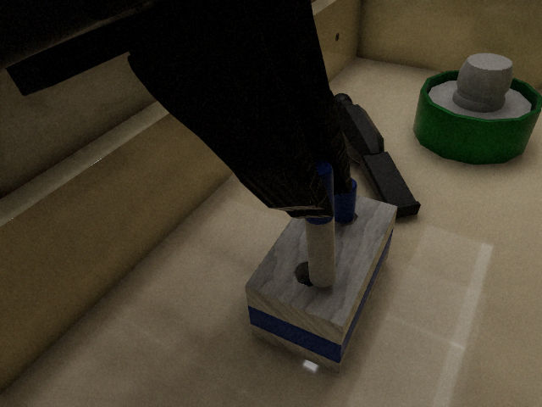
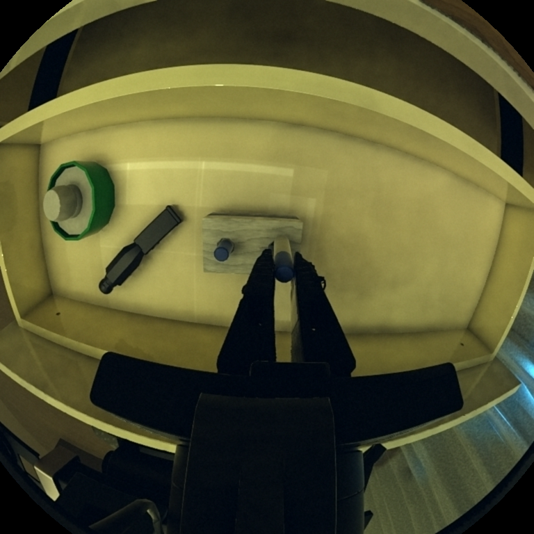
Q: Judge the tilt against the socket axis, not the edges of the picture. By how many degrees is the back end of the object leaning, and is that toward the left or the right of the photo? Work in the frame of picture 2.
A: 4.2°, toward the left.
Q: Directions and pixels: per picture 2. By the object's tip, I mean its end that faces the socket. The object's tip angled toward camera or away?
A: toward
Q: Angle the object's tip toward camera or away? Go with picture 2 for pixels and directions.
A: away
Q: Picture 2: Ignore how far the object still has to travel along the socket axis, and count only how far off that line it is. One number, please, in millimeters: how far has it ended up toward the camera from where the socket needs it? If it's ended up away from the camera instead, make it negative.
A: +4.5 mm
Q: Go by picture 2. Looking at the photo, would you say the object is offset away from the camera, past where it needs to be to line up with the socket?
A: No
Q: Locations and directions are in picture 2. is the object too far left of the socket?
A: no
